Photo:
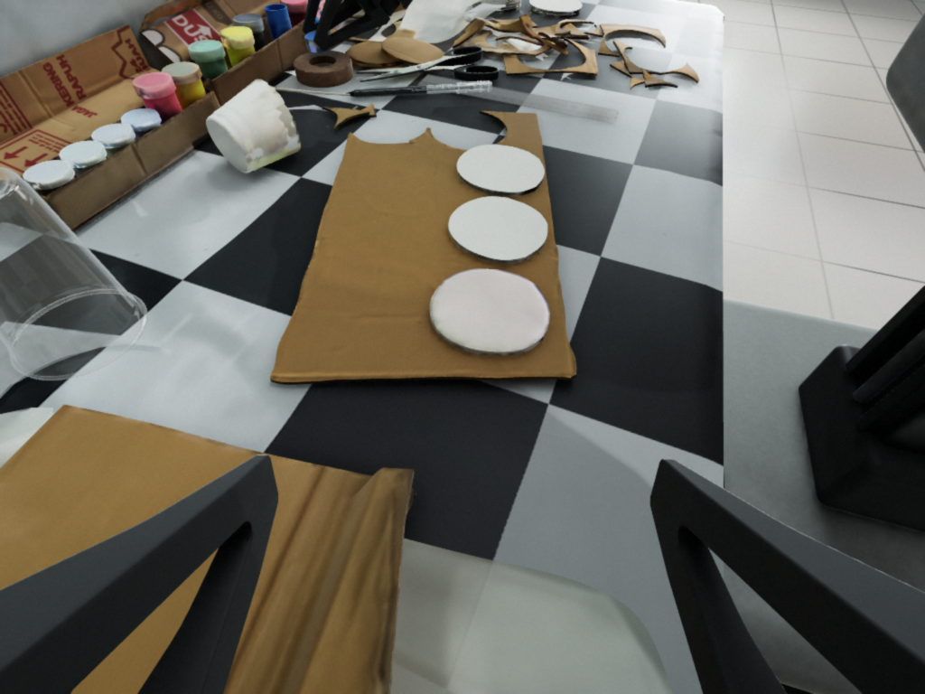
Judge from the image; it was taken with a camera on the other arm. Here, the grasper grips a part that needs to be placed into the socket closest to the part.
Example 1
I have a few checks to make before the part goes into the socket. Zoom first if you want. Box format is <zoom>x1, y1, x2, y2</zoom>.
<zoom>270, 10, 370, 110</zoom>
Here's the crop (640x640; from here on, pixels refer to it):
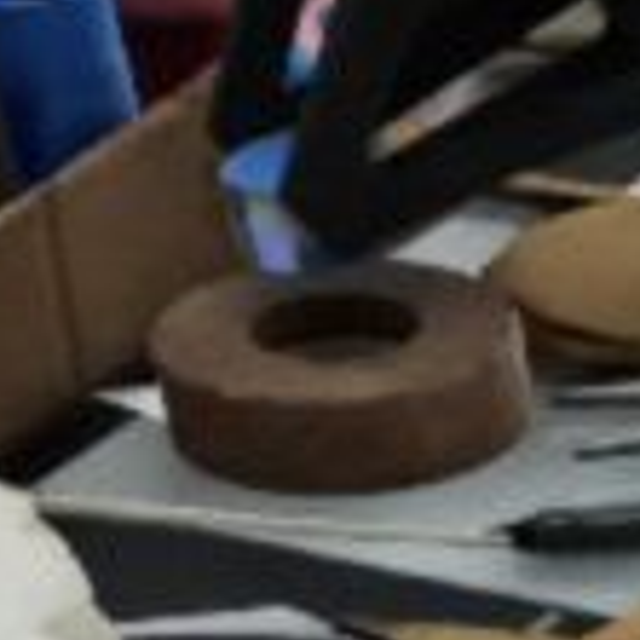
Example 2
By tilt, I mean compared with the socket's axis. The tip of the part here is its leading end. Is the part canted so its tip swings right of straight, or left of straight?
Right
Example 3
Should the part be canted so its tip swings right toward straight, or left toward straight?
Left
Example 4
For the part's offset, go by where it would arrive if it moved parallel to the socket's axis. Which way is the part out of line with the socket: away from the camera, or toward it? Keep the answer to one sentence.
It is out of line away from the camera.
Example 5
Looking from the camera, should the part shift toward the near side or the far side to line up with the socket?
Near side
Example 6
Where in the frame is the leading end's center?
x=323, y=236
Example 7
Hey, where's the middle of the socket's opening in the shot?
x=335, y=326
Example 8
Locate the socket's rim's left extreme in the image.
x=246, y=332
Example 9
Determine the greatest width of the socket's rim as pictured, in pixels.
176 px
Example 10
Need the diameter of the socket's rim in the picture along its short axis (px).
68 px
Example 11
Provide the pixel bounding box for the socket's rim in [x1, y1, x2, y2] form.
[247, 292, 422, 361]
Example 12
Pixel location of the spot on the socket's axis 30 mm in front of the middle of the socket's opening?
x=298, y=126
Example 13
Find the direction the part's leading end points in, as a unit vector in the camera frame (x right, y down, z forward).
[0.07, 0.60, 0.80]
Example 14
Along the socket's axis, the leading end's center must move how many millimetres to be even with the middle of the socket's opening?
8 mm
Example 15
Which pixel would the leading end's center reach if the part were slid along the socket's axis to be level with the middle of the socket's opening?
x=332, y=287
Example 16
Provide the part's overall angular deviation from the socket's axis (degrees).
6°
